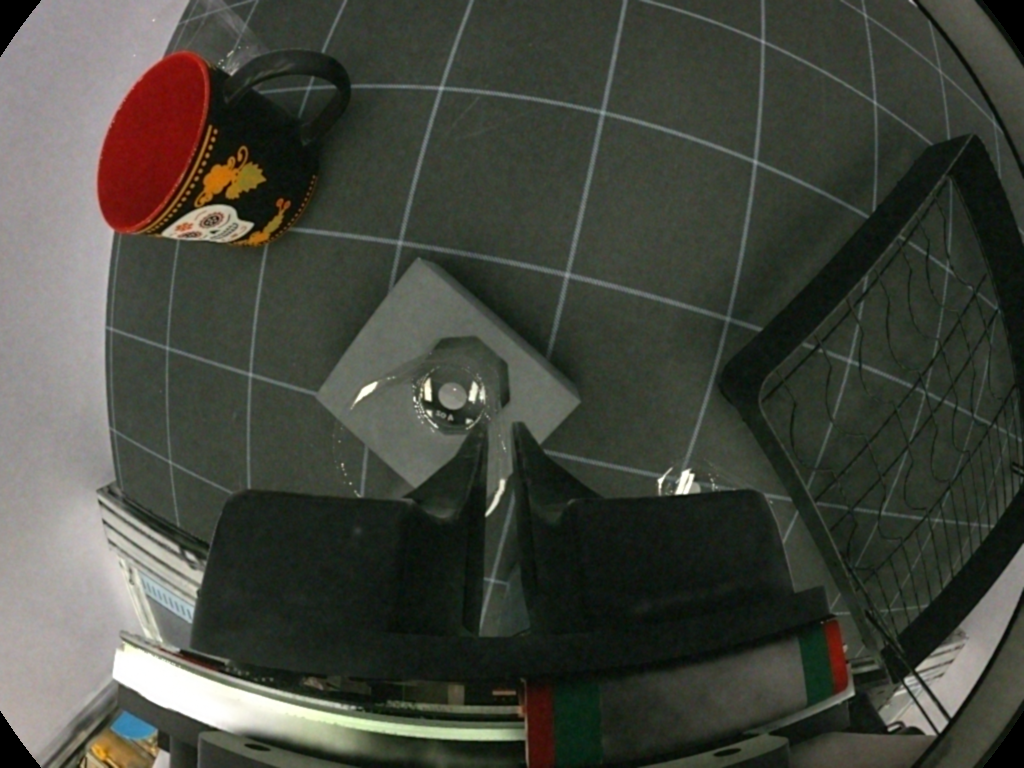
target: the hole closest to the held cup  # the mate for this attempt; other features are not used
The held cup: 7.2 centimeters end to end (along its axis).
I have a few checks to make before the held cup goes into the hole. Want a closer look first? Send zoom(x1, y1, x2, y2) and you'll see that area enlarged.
zoom(350, 310, 550, 510)
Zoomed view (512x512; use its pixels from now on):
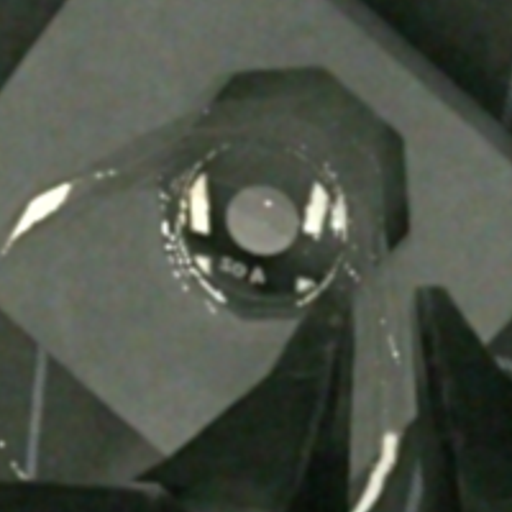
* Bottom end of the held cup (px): (269, 208)
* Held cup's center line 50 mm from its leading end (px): (207, 322)
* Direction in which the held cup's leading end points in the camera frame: [0.07, -0.33, 0.94]
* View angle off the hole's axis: 16°
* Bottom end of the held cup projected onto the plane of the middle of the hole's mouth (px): (276, 202)
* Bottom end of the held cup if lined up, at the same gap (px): (273, 203)
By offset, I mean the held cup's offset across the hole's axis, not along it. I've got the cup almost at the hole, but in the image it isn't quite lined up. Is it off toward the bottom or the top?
bottom
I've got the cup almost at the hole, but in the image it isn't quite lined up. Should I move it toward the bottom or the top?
top
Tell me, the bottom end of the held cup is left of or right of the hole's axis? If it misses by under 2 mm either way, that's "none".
none
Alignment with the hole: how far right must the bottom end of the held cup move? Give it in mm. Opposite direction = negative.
0.8
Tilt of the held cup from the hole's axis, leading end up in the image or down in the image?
Up
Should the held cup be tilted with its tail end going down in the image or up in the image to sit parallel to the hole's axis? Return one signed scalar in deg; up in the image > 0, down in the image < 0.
8
